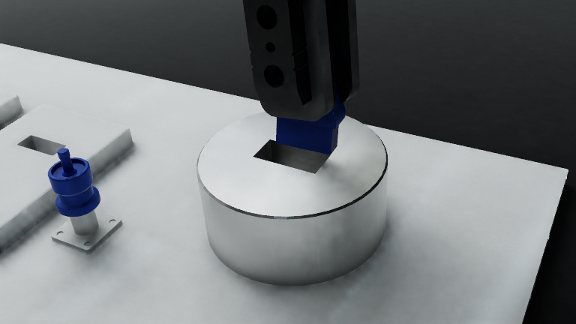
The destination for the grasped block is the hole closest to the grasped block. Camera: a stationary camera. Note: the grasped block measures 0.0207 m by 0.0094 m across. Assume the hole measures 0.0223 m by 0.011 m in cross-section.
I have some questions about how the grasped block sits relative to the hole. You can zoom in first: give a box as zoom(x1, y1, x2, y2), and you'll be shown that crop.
zoom(170, 30, 380, 240)
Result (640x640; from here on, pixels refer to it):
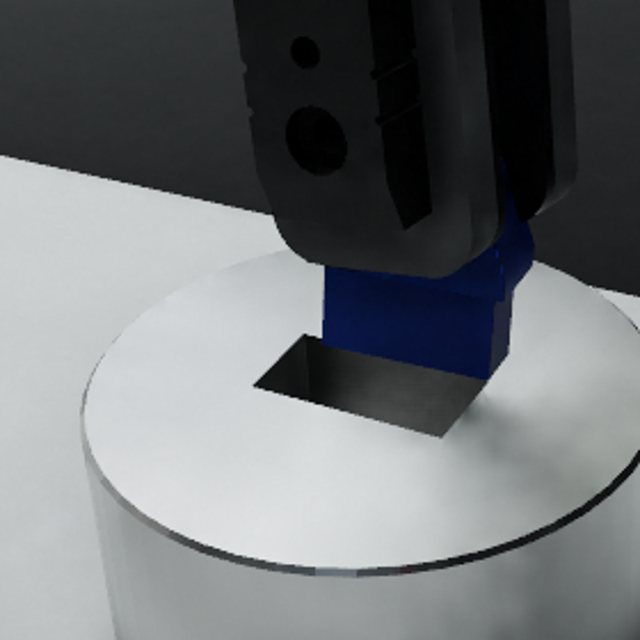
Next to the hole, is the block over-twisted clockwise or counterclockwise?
counterclockwise
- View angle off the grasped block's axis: 63°
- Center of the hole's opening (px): (369, 383)
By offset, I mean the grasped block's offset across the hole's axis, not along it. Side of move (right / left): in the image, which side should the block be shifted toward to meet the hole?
Left
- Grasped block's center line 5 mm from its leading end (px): (417, 305)
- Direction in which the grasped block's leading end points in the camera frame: [-0.04, 0.87, 0.48]
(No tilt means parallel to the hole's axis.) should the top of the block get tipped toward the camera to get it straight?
yes
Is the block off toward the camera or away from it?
toward
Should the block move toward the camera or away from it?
away
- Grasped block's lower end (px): (415, 349)
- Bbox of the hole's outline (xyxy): [250, 333, 489, 438]
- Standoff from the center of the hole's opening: 4.9 mm
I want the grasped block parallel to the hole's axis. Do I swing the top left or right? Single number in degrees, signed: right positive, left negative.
-5
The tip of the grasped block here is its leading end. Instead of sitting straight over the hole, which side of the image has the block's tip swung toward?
Left
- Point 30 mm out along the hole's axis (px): (352, 125)
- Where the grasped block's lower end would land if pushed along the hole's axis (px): (417, 388)
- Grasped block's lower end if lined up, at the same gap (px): (367, 344)
